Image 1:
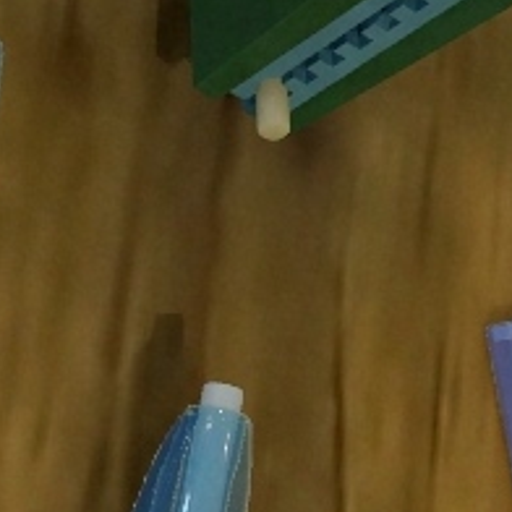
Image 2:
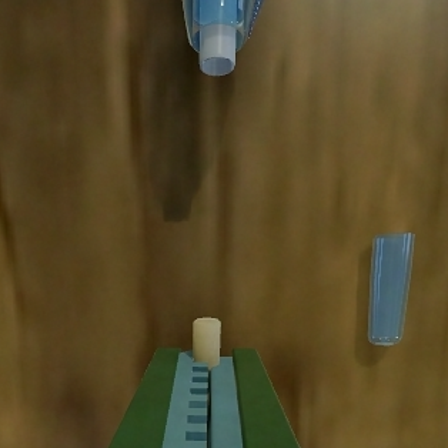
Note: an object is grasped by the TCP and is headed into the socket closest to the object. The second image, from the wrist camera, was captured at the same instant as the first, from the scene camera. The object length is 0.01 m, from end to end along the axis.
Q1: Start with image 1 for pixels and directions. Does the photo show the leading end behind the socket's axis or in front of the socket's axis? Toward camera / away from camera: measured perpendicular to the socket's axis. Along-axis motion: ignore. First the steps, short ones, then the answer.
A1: Image 1: leading end at [273, 131], socket at [223, 388]
Image 2: leading end at [206, 320], socket at [217, 66]
Let g be the gap along the axis, d the offset away from image 1's camera, and s the offset to the right in image 1
s ≈ 0.1 mm
In image 1 it looks 28.5 mm out along the axis: 0.97 g - 0.24 d = 28.5
In image 2 it looks -0.8 mm across the axis (right is positive): -0.64 d - 0.77 s = -0.8
Solving: g = 29.7 mm, d = 1.1 mm
=> Behind
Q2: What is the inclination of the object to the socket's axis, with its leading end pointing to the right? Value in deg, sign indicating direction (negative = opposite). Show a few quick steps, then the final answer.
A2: Leading end at [273, 131]
10 mm back along its center line: [269, 58]
If it were straight, that would be at [289, 47]
The difference has a component of 18.3 px to the left
At about 9.04 px/mm, that's 18.3 / 9.04 = 2.0 mm
Its tail end leans asin(2.0 / 10) = 12° that way, so its leading end points to the right
=> 12
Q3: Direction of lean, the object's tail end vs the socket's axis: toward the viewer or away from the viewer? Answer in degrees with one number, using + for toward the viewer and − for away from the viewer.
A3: -15
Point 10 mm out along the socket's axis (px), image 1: [240, 299]
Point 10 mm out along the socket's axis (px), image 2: [215, 155]
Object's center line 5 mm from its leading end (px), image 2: [206, 357]
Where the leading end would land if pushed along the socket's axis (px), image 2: [210, 70]
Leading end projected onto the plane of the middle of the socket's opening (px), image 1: [224, 391]
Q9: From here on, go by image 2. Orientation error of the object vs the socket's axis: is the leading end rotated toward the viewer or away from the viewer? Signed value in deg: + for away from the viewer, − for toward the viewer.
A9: -19
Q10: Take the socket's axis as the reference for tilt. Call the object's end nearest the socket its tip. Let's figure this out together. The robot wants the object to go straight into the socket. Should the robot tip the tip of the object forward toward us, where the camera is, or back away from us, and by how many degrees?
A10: Back away from us, 19 degrees.
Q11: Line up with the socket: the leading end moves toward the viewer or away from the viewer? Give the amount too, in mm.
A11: Toward, 0.8 mm
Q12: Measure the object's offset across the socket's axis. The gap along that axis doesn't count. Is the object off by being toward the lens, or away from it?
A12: Away from the lens, 0.8 mm.
